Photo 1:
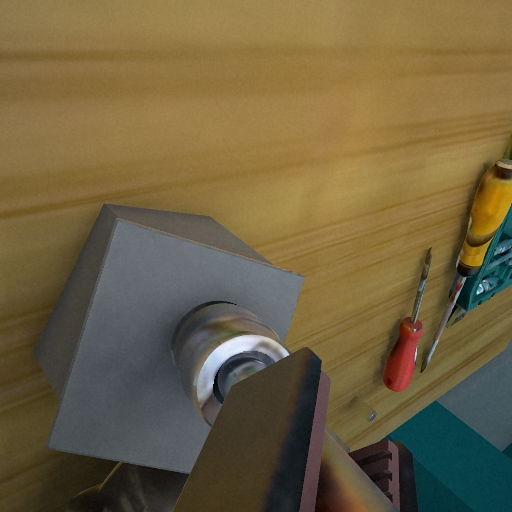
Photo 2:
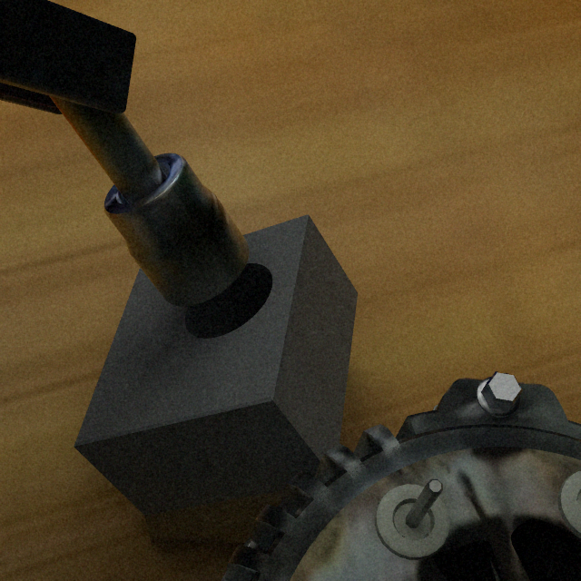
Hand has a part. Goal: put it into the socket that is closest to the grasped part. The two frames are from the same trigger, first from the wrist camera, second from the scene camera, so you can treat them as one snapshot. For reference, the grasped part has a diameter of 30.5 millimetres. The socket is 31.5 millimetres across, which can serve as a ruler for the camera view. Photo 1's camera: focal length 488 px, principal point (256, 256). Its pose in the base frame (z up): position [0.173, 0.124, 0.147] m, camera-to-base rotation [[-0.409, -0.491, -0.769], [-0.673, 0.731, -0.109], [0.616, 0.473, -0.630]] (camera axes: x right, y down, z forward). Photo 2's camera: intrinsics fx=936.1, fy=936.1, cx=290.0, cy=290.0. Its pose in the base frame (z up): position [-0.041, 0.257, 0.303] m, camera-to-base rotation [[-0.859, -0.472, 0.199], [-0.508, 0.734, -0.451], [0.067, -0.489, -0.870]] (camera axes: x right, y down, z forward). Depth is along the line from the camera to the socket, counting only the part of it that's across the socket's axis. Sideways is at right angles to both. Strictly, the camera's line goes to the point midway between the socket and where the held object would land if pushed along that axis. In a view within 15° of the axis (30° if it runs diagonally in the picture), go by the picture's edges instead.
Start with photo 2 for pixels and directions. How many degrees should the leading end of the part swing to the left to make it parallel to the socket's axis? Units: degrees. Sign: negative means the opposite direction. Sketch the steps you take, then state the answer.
Leading end at (206, 271)
50 mm back along its center line: (115, 144)
If it were straight, that would be at (113, 146)
The difference has a component of 2.8 px to the right
At about 3.63 px/mm, that's 2.8 / 3.63 = 0.8 mm
Its back end leans asin(0.8 / 50) = 1° that way, so its leading end points to the left
=> -1
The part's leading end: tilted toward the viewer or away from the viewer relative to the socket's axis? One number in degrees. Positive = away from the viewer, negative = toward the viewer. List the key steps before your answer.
Leading end at (206, 271)
50 mm back along its center line: (115, 144)
If it were straight, that would be at (113, 146)
The difference has a component of 0.7 px away from the viewer
At about 1.38 px/mm, that's 0.7 / 1.38 = 0.5 mm
Its back end leans asin(0.5 / 50) = 1° that way, so its leading end points toward the viewer
=> -1
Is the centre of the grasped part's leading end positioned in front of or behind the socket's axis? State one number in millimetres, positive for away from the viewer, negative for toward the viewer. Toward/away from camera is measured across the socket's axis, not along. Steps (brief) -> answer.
Photo 2: leading end at (206, 271), socket at (228, 299)
Photo 1: leading end at (221, 349), socket at (217, 345)
Let g be the gap along the axis, d the offset away from photo 2's camera, and s the offset to the right in photo 2
s ≈ 0.0 mm
In photo 2 it looks 10.9 mm out along the axis: 0.84 g + 0.55 d = 10.9
In photo 1 it looks 1.9 mm out along the axis: 0.31 g - 0.92 d + 0.24 s = 1.9
Solving: g = 11.7 mm, d = 1.9 mm
=> 1.9
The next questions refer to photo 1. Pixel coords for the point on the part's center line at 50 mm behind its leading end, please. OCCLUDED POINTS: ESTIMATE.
(263, 406)
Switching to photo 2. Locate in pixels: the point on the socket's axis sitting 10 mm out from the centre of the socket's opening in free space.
(211, 277)
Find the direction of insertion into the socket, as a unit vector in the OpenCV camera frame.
[0.46, 0.68, 0.57]
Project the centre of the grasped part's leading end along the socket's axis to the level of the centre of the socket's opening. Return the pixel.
(226, 297)
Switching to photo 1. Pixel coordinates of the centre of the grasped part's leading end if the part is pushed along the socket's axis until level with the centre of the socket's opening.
(215, 340)
